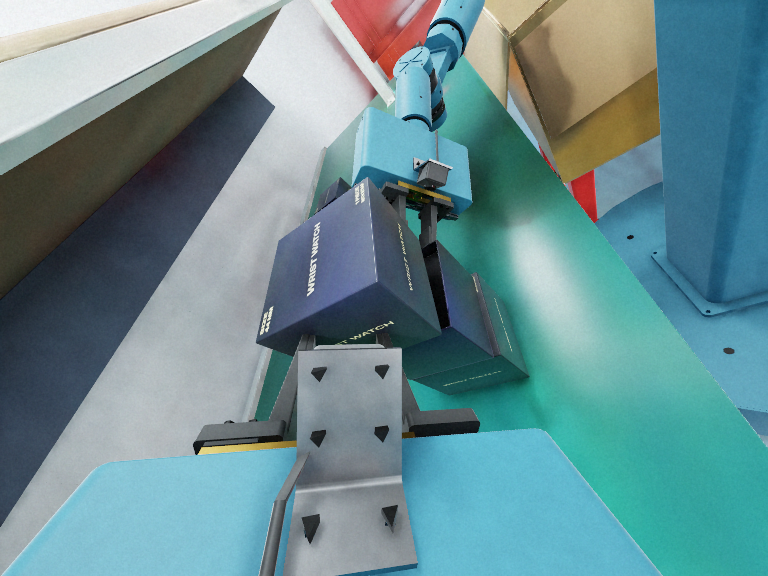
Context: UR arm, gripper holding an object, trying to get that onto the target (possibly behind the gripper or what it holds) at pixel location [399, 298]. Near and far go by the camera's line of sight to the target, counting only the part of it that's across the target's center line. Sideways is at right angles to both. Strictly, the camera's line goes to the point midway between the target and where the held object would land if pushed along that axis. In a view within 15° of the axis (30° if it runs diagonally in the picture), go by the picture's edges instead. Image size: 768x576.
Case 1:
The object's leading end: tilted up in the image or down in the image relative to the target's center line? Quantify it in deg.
down, 3°
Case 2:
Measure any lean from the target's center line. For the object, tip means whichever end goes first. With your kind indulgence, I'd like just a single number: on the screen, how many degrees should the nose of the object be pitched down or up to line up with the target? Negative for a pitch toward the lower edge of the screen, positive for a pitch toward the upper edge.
+3°
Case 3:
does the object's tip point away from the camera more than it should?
yes
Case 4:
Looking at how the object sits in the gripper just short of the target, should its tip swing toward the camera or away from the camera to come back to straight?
Its tip should swing 7° toward the camera.
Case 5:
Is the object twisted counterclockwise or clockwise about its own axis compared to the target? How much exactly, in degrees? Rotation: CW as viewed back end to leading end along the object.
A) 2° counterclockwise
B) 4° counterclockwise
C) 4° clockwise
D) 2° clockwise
B
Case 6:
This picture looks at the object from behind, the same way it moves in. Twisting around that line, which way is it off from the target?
Counterclockwise.
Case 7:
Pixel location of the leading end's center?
[379, 303]
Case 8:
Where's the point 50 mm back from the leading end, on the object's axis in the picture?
[338, 273]
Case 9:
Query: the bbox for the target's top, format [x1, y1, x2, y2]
[360, 238, 452, 360]
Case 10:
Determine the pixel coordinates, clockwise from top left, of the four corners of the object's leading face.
[338, 282], [419, 239], [442, 334], [336, 373]
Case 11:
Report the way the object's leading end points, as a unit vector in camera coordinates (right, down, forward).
[0.56, 0.46, 0.68]
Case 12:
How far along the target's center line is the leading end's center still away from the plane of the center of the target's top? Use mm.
15 mm
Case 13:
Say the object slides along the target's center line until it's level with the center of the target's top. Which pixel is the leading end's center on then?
[391, 310]
